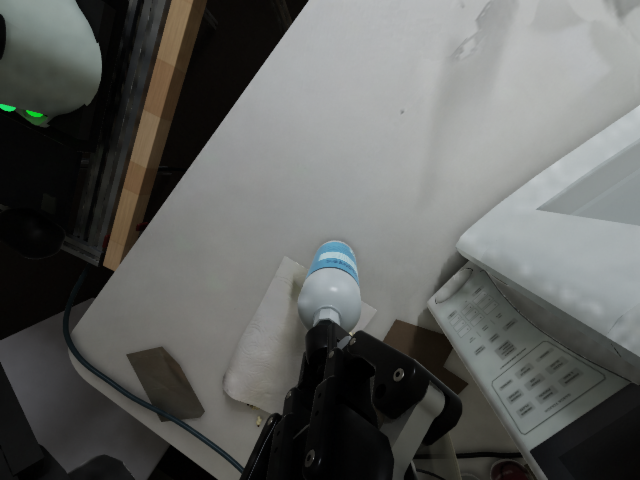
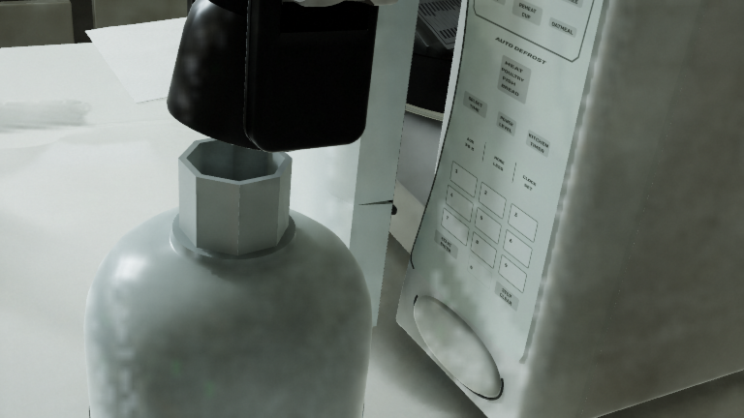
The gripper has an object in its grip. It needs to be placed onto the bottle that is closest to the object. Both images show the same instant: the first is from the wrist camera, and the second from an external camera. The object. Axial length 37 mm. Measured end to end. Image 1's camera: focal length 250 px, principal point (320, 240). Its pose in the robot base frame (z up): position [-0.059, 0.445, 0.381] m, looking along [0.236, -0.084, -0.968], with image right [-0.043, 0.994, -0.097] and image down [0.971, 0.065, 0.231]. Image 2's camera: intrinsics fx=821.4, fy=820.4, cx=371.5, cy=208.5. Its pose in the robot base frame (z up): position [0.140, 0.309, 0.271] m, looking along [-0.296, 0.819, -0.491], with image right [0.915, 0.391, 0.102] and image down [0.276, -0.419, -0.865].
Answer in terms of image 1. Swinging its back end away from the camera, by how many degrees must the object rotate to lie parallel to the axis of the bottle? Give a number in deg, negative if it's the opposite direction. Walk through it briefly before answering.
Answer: Leading end at (321, 337)
20 mm back along its center line: (325, 357)
If it were straight, that would be at (319, 354)
The difference has a component of 2.7 px farther from the camera
At about 1.18 px/mm, that's 2.7 / 1.18 = 2.3 mm
Its back end leans asin(2.3 / 20) = 7° that way, so its leading end points closer to the camera
So: -7

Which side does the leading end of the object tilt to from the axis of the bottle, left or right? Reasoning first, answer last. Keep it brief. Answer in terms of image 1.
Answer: Leading end at (321, 337)
20 mm back along its center line: (325, 357)
If it were straight, that would be at (319, 354)
The difference has a component of 6.5 px right
At about 1.38 px/mm, that's 6.5 / 1.38 = 4.7 mm
Its back end leans asin(4.7 / 20) = 14° that way, so its leading end points left
So: left

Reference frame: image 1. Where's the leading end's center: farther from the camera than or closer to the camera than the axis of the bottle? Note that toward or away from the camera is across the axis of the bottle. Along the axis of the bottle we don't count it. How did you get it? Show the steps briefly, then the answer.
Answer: Image 1: leading end at (321, 337), bottle at (326, 329)
Image 2: leading end at (236, 125), bottle at (236, 158)
Let g be the gap along the axis, d the offset away from image 1's camera, and s the offset to the right in image 1
s ≈ -2.8 mm
In image 1 it looks 6.4 mm out along the axis: 0.55 g + 0.84 d + 0.01 s = 6.4
In image 2 it looks 6.2 mm out along the axis: 0.89 g - 0.26 d + 0.37 s = 6.2
Solving: g = 8.7 mm, d = 2.0 mm
So: farther

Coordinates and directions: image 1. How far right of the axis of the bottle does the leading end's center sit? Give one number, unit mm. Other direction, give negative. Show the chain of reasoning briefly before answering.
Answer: Leading end at (321, 337), bottle at (326, 329)
Gap along the axis ≈ 8.7 mm
Pushed straight on, it lands at (322, 331)
Its miss has a component of 3.4 px left
Scale that way ≈ 1.2 px/mm
Offset = 3.4 / 1.2 = 2.8 mm
So: -2.8
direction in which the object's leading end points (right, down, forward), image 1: [-0.13, -0.36, 0.92]
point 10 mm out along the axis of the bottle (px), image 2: (237, 112)
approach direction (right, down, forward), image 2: [-0.10, 0.87, 0.49]
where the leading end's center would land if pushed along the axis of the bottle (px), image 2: (236, 165)

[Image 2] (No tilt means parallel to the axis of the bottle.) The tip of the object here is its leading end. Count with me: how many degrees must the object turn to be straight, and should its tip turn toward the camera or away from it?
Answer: 8 degrees, away from the camera.

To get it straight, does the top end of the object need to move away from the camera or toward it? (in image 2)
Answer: Toward

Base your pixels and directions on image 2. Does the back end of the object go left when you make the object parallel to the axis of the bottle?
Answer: yes

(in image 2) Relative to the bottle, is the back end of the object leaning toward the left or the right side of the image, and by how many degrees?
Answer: Toward the right side, 13 degrees
